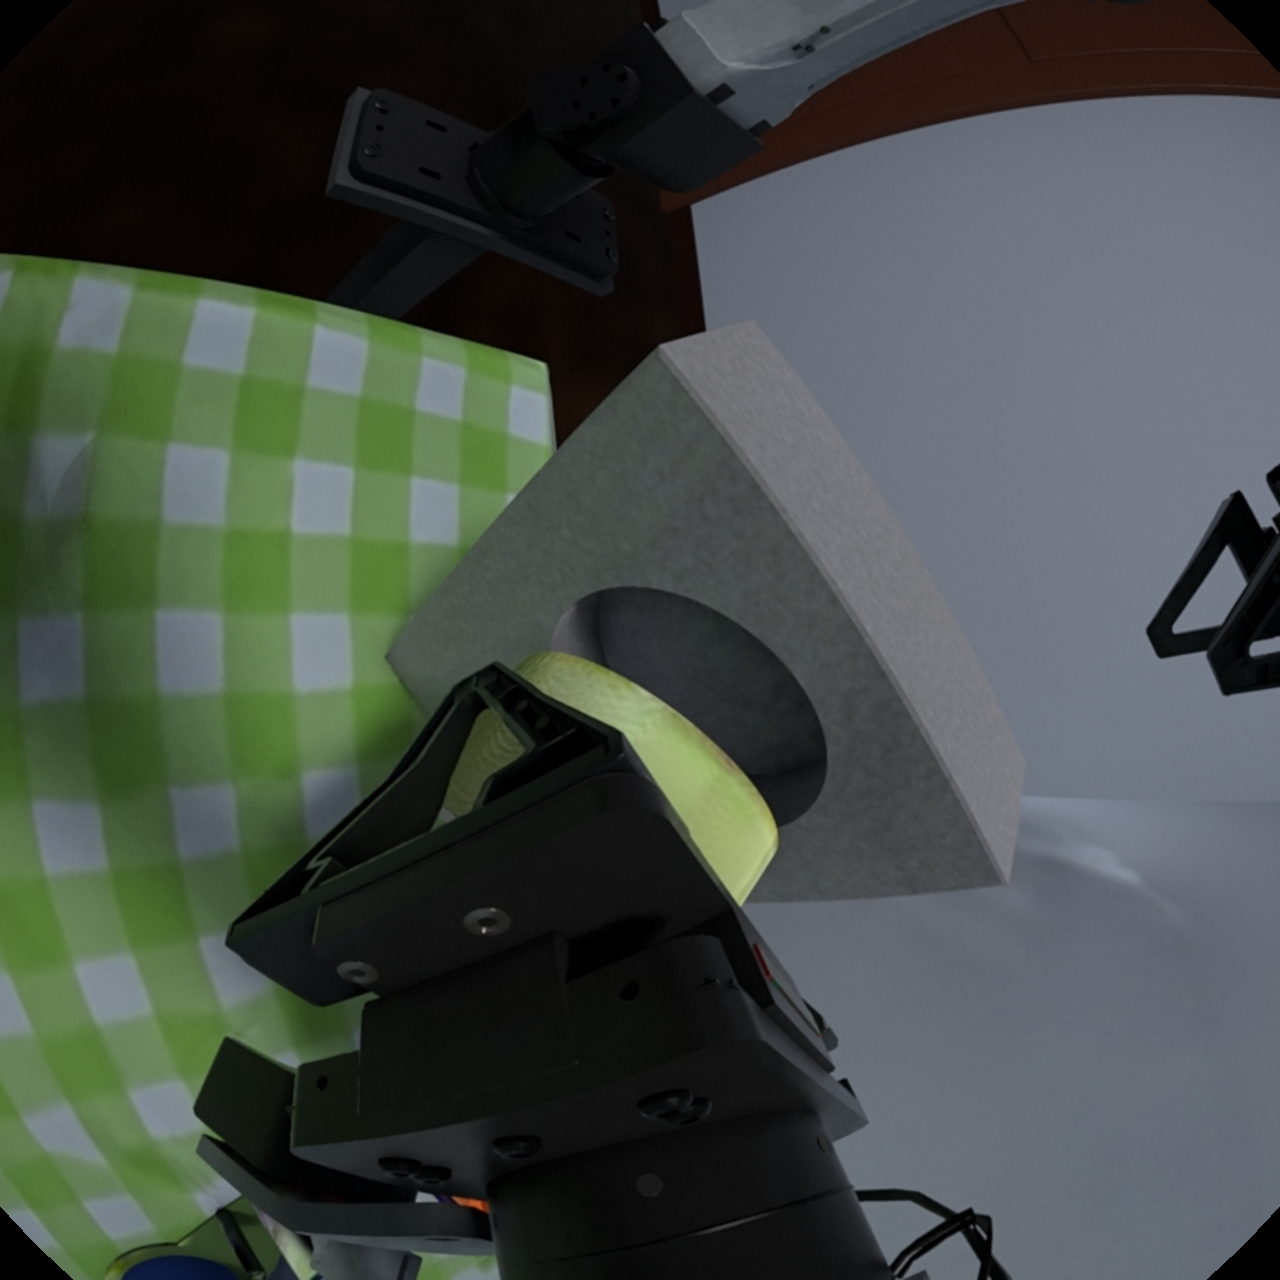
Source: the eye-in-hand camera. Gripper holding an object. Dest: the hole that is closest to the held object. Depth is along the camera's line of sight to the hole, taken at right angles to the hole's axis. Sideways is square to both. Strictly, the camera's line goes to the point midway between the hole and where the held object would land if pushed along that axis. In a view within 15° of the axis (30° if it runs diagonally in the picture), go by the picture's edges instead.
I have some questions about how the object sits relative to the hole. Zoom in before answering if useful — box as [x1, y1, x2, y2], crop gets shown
[340, 480, 840, 980]
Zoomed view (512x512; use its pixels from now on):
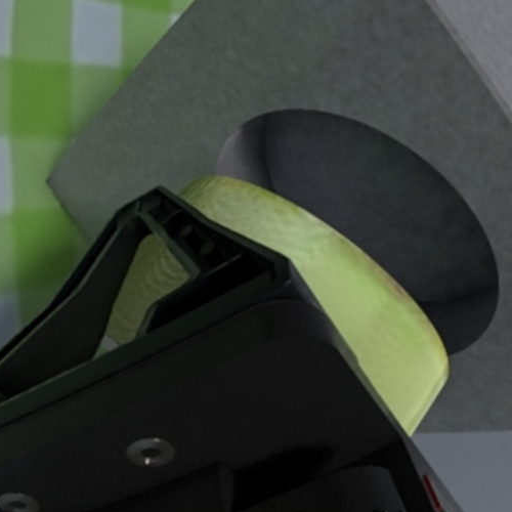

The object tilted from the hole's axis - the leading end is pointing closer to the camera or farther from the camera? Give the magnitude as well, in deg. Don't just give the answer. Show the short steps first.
Leading end at x=306, y=294
10 mm back along its center line: x=283, y=323
If it were straight, that would be at x=285, y=321
The difference has a component of 4.2 px farther from the camera
At about 1.89 px/mm, that's 4.2 / 1.89 = 2.2 mm
Its rear end leans asin(2.2 / 10) = 13° that way, so its leading end points closer to the camera
Answer: 13 deg closer

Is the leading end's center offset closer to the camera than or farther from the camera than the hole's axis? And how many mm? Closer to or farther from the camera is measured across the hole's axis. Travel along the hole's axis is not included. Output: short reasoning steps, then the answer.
Leading end at x=306, y=294, hole at x=343, y=251
Gap along the axis ≈ 14.7 mm
Pushed straight in, it lands at x=335, y=258
Its miss has a component of 10.7 px farther from the camera
Scale that way ≈ 2.22 px/mm
Offset = 10.7 / 2.22 = 4.8 mm
Answer: 4.8 mm farther

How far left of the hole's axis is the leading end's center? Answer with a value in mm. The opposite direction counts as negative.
0.8

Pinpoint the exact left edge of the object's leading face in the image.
x=183, y=196

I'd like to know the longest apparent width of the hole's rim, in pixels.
321

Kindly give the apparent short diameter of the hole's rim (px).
201

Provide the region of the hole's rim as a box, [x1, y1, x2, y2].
[215, 109, 499, 360]

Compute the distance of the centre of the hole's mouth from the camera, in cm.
16.1 cm

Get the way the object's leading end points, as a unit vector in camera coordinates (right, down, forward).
[0.58, -0.66, 0.48]

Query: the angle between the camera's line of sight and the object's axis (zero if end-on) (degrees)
71
